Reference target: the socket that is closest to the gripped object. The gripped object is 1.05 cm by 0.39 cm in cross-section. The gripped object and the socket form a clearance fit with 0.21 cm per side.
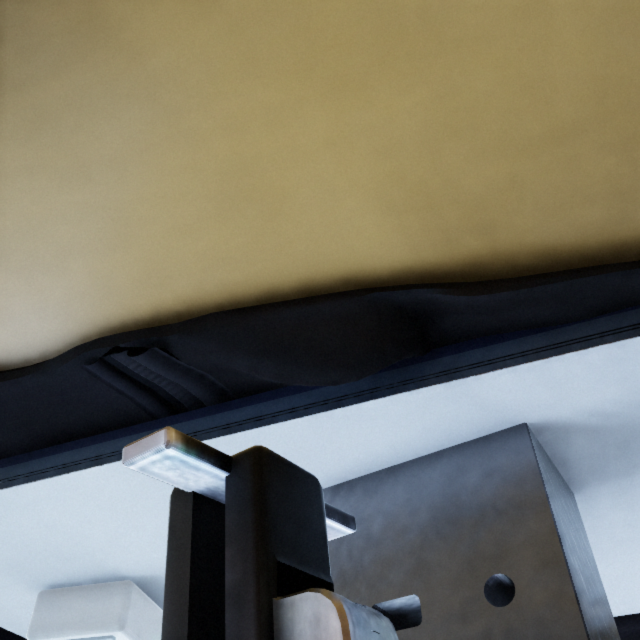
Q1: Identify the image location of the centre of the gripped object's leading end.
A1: (337, 530)

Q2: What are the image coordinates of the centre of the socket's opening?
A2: (395, 614)

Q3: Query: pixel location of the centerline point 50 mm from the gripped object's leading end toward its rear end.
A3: (182, 462)

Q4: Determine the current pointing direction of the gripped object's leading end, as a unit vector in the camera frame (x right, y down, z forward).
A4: [0.54, 0.46, 0.70]

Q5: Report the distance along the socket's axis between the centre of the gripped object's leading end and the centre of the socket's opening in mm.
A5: 45.4 mm

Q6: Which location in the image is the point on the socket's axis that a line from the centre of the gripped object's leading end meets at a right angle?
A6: (304, 555)

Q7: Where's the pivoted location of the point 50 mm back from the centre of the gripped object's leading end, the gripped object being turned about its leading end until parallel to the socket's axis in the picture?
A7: (192, 424)

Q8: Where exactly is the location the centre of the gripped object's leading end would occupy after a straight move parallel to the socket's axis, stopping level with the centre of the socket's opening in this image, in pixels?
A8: (423, 594)

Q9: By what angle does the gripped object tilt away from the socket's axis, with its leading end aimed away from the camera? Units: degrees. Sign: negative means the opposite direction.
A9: 4

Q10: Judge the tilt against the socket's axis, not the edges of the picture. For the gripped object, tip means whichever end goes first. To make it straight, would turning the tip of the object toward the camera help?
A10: Yes

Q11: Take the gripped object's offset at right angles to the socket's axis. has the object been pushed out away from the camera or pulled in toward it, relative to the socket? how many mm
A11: pulled in toward the camera, 4.1 mm

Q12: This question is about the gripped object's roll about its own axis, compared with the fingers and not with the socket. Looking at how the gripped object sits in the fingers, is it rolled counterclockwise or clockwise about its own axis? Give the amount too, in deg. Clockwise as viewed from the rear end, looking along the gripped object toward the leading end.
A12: Clockwise, 1°

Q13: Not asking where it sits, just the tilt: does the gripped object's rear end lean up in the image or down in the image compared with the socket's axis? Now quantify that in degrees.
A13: Down, 7°

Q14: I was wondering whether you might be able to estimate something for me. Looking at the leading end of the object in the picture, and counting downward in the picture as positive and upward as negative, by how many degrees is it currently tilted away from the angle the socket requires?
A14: -7°

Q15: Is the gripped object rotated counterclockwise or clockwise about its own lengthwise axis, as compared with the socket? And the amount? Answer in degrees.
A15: Counterclockwise, 1°
